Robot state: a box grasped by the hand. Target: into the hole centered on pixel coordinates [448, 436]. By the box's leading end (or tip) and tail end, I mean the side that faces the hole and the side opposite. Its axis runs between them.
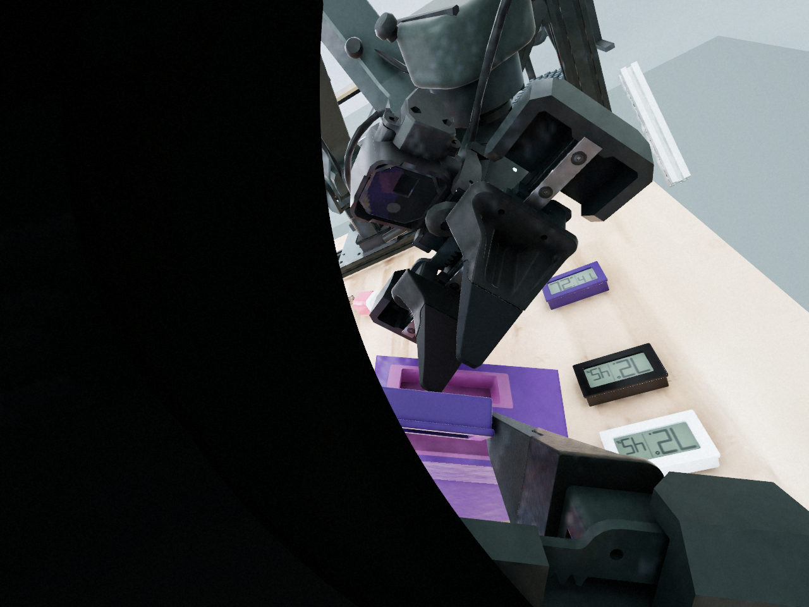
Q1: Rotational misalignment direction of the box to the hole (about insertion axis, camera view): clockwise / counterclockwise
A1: clockwise
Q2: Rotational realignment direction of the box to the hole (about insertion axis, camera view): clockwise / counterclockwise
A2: counterclockwise
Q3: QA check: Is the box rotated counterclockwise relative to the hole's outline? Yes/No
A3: No
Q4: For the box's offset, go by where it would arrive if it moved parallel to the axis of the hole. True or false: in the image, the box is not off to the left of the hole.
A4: False
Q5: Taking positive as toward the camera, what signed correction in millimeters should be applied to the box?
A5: -9.8 mm
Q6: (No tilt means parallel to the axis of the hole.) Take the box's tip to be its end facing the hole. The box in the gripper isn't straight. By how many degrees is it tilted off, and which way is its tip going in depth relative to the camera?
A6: 14°, tip away from the camera
